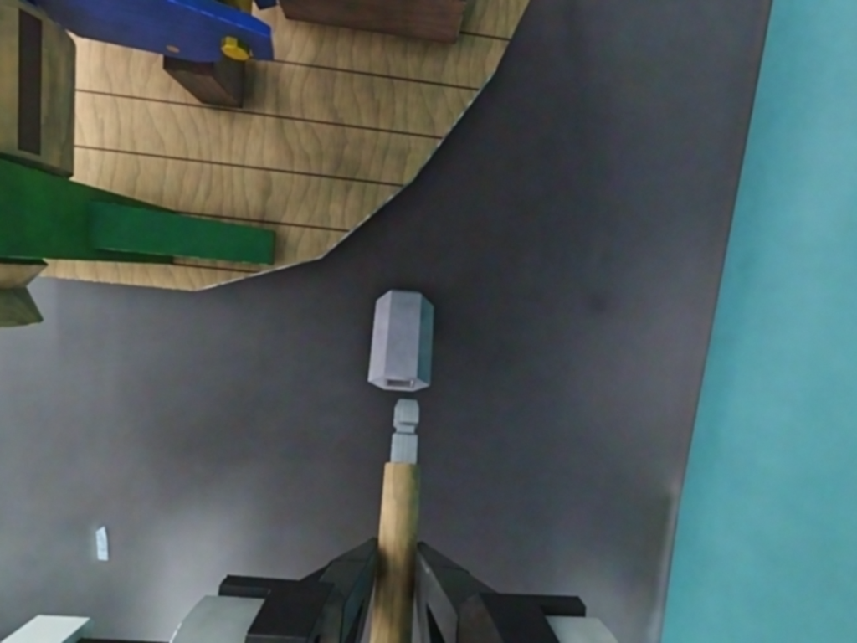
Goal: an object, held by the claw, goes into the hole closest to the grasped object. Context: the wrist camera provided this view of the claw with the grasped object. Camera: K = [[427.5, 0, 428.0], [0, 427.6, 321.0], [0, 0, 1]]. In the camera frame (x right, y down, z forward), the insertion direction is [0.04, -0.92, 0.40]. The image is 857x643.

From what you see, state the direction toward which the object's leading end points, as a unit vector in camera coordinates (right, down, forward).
[0.04, -0.90, 0.44]

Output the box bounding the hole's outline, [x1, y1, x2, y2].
[386, 379, 412, 387]

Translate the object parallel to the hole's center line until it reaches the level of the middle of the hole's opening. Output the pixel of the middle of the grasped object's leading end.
(408, 382)

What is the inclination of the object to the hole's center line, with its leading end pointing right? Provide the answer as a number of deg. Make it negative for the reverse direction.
0

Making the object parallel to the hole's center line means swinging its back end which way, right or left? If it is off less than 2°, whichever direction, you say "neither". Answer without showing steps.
neither

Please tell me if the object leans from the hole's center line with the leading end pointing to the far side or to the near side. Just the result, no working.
far side

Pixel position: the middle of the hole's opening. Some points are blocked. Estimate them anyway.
(399, 383)
